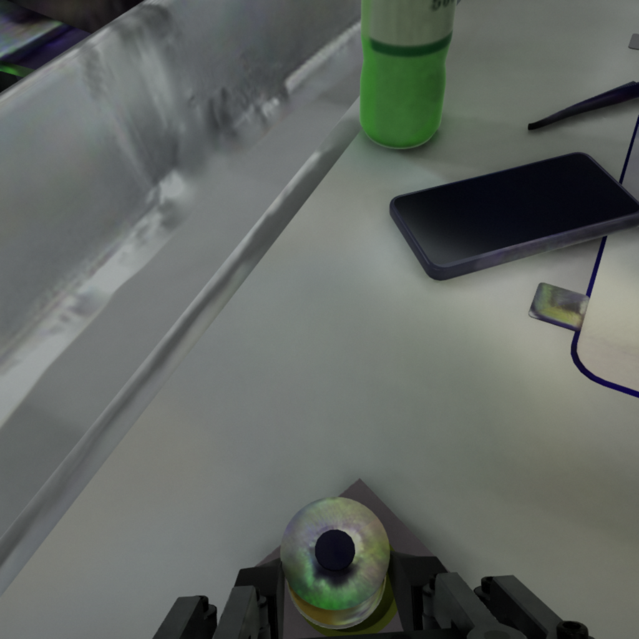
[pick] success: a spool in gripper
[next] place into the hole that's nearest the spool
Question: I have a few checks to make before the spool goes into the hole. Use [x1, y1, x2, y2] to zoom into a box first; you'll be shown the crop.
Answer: [260, 429, 470, 639]
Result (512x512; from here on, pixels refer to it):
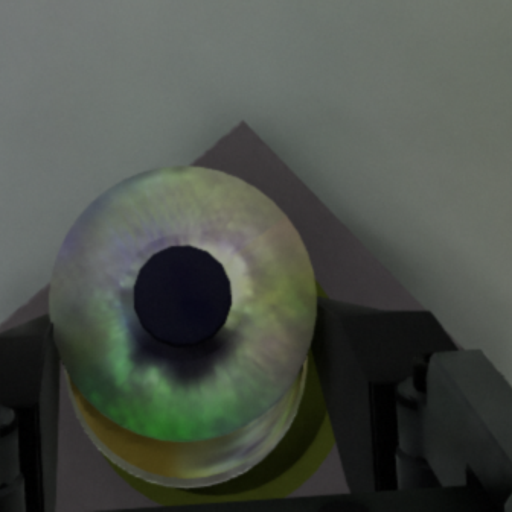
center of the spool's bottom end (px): (185, 355)
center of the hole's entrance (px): (213, 365)
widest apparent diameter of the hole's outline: 249 px
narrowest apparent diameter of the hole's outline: 236 px
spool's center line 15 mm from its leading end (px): (183, 324)
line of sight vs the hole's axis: 16°
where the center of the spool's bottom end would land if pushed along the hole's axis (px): (188, 414)
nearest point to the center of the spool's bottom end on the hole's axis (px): (212, 301)
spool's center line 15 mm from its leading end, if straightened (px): (183, 323)
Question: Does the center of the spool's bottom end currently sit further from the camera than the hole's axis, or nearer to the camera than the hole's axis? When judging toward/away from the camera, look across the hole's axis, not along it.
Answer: nearer
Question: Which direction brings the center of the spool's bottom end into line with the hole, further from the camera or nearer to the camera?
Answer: further
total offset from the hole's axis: 9.3 mm
